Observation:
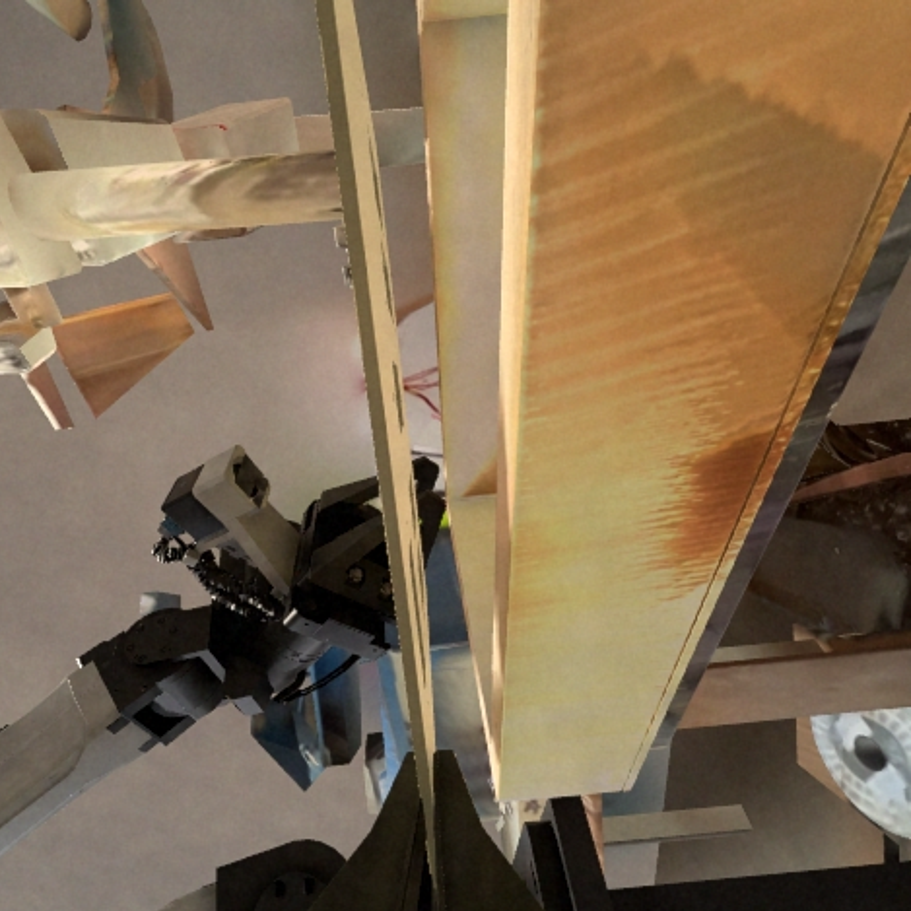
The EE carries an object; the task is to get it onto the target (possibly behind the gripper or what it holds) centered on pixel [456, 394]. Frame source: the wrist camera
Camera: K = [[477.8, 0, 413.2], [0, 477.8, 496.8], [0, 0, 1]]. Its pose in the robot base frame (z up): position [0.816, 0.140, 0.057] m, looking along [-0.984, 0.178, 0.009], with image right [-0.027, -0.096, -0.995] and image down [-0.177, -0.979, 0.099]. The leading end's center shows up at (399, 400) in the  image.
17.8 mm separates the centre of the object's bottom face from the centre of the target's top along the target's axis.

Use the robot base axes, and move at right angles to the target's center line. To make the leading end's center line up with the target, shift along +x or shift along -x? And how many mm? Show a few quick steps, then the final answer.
Move down in the image ≈ -0.1 mm, along [-0.37, -0.93, 0.00]
Move farther from the camera ≈ -7.9 mm, along [-0.93, 0.37, 0.00]
x: -0.1 × -0.37 + -7.9 × -0.93 = 7.4 mm
=> 7.4 mm +x
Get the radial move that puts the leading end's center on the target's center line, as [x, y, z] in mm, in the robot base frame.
[7.4, -2.8, 0.0]
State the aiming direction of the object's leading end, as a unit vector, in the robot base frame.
[0.02, 0.00, -1.00]
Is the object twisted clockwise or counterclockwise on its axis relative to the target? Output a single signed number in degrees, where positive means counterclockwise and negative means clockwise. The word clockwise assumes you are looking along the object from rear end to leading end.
23
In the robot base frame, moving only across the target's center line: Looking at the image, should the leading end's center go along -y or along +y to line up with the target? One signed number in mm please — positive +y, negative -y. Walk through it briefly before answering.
Move down in the image ≈ -0.1 mm, along [-0.37, -0.93, 0.00]
Move farther from the camera ≈ -7.9 mm, along [-0.93, 0.37, 0.00]
y: -0.1 × -0.93 + -7.9 × 0.37 = -2.8 mm
=> -2.8
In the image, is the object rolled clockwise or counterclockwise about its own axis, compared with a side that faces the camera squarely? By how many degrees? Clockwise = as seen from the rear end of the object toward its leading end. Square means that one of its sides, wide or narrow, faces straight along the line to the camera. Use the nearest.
3° clockwise
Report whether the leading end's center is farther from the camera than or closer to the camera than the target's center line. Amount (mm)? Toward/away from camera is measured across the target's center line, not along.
Hard to tell from this view: probably between 4.0 mm closer and 21.0 mm farther. I'd look again from closer, or from another side.
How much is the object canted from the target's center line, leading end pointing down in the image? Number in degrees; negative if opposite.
-1
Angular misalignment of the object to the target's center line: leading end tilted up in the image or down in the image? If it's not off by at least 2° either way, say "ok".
ok
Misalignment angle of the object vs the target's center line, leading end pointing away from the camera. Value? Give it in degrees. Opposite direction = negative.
-1
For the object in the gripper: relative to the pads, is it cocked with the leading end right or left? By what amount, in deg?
Hard to tell from this view: somewhere between 52° right and 108° right. I'd look again from closer, or from another side.
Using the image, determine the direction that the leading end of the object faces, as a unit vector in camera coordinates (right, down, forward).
[0.99, -0.11, -0.03]
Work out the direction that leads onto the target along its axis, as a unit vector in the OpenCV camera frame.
[0.99, -0.10, -0.01]
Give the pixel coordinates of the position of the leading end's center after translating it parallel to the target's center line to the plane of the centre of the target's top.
(454, 395)
